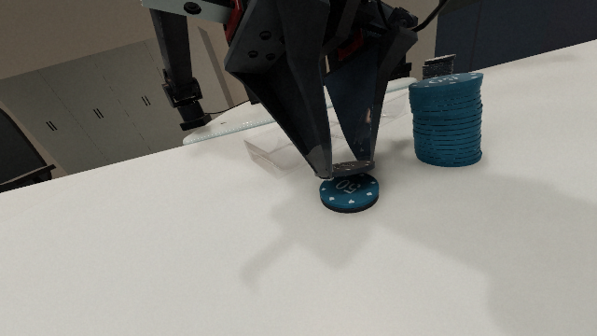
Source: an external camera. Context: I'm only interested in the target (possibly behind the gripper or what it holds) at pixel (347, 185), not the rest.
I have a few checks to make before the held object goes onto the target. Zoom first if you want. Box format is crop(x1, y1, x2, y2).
crop(280, 100, 400, 220)
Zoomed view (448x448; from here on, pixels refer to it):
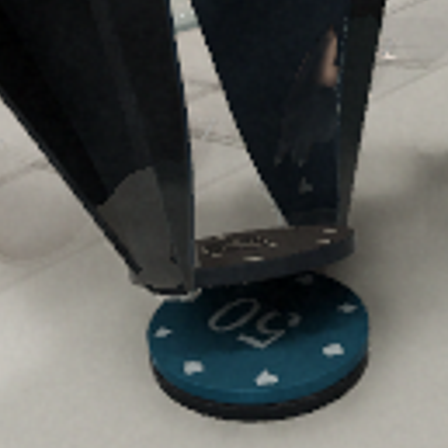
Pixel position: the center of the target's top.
(252, 320)
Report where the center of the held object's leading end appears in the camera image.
(238, 262)
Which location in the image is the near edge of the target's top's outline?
(262, 390)
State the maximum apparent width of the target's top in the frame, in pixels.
221 px
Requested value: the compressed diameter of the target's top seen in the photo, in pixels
125 px
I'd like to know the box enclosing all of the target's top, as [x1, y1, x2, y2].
[147, 265, 368, 390]
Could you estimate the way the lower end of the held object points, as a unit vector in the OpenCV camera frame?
[0.18, 0.98, 0.11]
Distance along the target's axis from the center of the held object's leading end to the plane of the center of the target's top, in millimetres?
11.4 mm
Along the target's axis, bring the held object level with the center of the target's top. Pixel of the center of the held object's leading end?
(246, 316)
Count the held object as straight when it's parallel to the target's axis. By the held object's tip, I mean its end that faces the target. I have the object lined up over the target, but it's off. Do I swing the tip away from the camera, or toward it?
Away from the camera.
